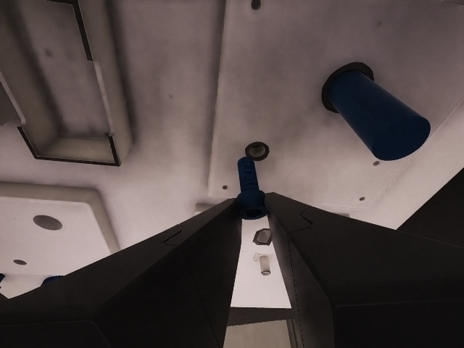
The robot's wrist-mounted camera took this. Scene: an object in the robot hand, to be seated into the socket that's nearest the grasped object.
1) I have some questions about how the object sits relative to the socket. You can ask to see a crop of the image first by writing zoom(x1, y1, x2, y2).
zoom(200, 110, 310, 220)
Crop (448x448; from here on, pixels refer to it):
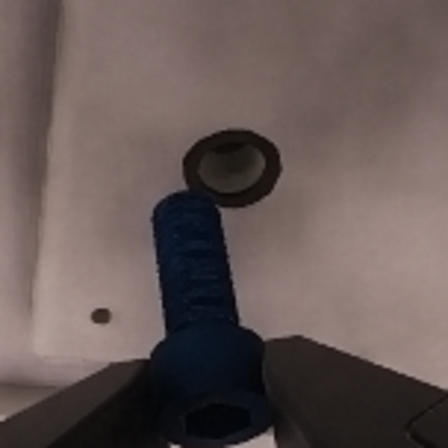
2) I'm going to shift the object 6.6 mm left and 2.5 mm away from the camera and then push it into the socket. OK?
No. That move goes the wrong way. Swing the object's rear end 11° towards the camera, pivoting on its leading end. Move the object 6.6 mm right and 2.5 mm away from the camera. Then guide it straight in.
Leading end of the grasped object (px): (185, 213)
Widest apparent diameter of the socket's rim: 68 px
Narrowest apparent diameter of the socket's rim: 54 px
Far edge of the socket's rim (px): (235, 196)
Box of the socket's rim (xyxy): [198, 141, 266, 196]
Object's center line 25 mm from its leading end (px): (213, 396)
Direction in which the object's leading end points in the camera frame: [-0.08, -0.79, 0.61]
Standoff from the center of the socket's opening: 10.6 mm
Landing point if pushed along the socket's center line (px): (179, 162)
